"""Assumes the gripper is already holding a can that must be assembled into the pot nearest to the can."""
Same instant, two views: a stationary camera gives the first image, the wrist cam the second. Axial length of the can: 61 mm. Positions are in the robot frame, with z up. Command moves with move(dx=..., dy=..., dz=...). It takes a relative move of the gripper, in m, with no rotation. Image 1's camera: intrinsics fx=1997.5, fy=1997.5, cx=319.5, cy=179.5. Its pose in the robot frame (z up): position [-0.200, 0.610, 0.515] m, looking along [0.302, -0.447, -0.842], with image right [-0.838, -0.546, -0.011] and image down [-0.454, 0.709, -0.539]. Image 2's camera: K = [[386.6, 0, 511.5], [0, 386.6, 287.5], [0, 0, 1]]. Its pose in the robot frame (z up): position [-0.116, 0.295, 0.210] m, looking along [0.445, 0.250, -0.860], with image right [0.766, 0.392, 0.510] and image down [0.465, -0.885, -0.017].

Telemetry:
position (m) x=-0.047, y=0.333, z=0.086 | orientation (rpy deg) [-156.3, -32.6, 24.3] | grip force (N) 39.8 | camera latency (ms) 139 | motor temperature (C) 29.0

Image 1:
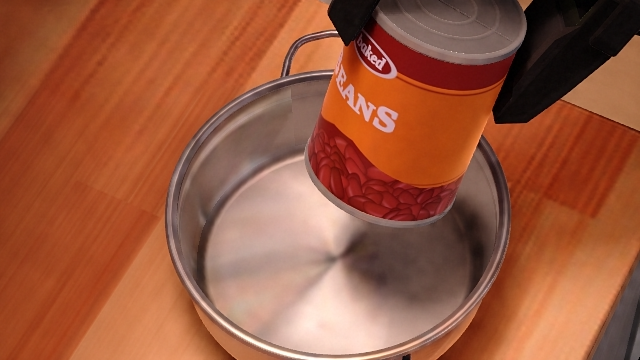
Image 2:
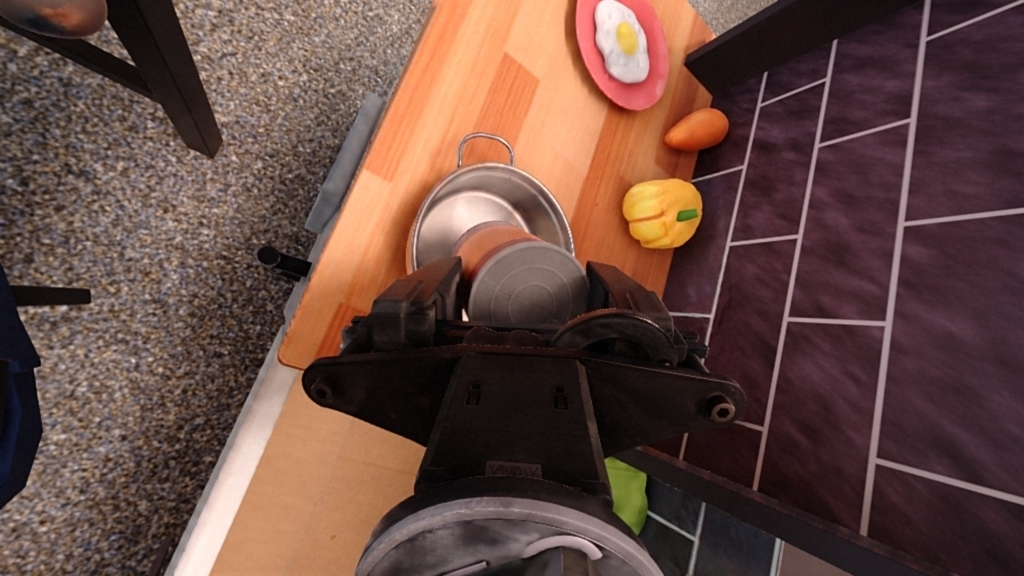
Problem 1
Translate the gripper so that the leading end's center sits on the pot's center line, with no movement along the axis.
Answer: move(dx=0.007, dy=0.011, dz=0.000)
